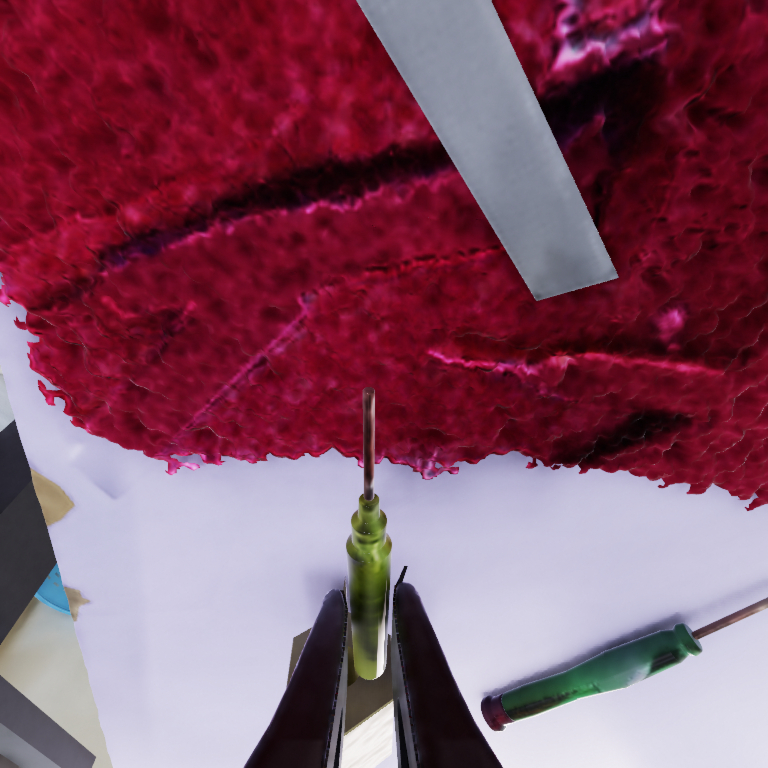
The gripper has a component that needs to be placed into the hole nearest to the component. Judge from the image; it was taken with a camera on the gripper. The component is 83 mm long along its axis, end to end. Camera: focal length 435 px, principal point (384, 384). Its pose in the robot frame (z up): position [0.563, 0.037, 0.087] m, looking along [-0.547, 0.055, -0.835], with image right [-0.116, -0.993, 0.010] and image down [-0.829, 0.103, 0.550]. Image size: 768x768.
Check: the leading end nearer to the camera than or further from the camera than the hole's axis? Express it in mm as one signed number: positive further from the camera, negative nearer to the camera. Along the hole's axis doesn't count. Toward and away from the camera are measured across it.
-9

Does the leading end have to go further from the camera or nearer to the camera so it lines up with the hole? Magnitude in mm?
further, 9 mm

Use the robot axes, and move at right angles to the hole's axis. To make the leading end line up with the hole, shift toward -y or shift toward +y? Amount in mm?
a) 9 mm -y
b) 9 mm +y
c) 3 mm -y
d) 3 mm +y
b

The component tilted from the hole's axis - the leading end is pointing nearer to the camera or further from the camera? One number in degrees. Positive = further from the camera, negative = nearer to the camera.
0

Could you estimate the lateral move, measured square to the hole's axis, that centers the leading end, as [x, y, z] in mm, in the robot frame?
[1.1, 8.9, -7.7]

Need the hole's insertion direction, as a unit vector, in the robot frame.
[-0.99, 0.12, 0.00]

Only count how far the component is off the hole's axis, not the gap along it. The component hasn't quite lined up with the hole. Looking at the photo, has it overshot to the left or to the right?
It has overshot to the right.

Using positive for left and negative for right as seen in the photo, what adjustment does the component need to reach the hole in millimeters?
+8 mm

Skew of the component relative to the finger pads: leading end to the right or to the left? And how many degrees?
right, 1°

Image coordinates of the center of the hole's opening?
(340, 666)

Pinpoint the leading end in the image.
(370, 663)

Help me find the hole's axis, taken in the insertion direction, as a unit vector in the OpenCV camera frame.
[0.00, 0.84, 0.55]

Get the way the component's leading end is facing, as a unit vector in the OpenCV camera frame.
[-0.01, 0.84, 0.55]

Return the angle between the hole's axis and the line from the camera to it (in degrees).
24°

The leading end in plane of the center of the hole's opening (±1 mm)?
no

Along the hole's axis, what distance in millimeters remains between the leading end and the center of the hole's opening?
19 mm

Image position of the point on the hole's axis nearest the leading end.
(337, 631)

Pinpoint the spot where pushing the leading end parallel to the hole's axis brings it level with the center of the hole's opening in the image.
(371, 697)
